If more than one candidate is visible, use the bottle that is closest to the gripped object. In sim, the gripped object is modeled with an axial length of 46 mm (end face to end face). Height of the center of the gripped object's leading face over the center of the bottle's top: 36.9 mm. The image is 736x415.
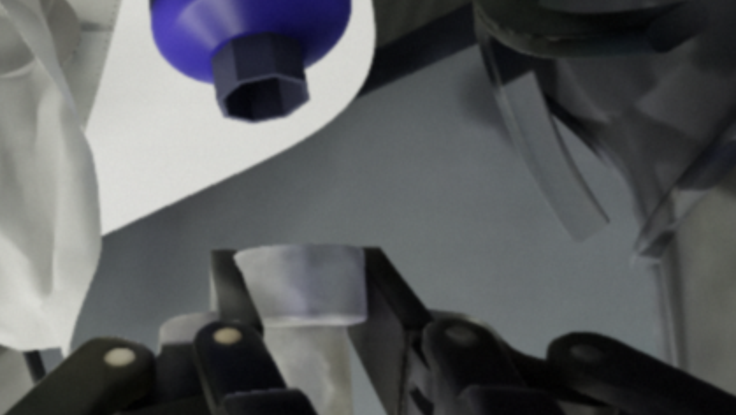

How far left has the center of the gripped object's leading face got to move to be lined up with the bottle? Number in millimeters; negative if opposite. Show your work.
Leading end at [297, 253], bottle at [263, 100]
Gap along the axis ≈ 36.9 mm
Pushed straight on, it lands at [273, 110]
Its miss has a component of 8.0 px right
Scale that way ≈ 4.16 px/mm
Offset = 8.0 / 4.16 = 1.9 mm
=> 1.9
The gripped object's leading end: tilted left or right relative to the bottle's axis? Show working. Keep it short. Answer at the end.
Leading end at [297, 253]
20 mm back along its center line: [304, 345]
If it were straight, that would be at [313, 343]
The difference has a component of 9.0 px left
At about 4.75 px/mm, that's 9.0 / 4.75 = 1.9 mm
Its rear end leans asin(1.9 / 20) = 5° that way, so its leading end points right
=> Right
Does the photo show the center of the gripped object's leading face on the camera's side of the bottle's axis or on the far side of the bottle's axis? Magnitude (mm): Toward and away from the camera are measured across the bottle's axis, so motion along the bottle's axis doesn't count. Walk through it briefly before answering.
Leading end at [297, 253], bottle at [263, 100]
Gap along the axis ≈ 36.9 mm
Pushed straight on, it lands at [273, 110]
Its miss has a component of 11.8 px away from the camera
Scale that way ≈ 2.02 px/mm
Offset = 11.8 / 2.02 = 5.8 mm
=> Far side, 5.8 mm
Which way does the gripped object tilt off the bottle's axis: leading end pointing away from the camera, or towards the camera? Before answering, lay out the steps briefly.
Leading end at [297, 253]
20 mm back along its center line: [304, 345]
If it were straight, that would be at [313, 343]
The difference has a component of 3.3 px away from the camera
At about 0.94 px/mm, that's 3.3 / 0.94 = 3.5 mm
Its rear end leans asin(3.5 / 20) = 10° that way, so its leading end points towards the camera
=> Towards
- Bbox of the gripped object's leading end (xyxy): [233, 243, 363, 261]
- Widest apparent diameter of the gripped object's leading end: 130 px
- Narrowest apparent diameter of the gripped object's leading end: 17 px
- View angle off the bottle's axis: 60°
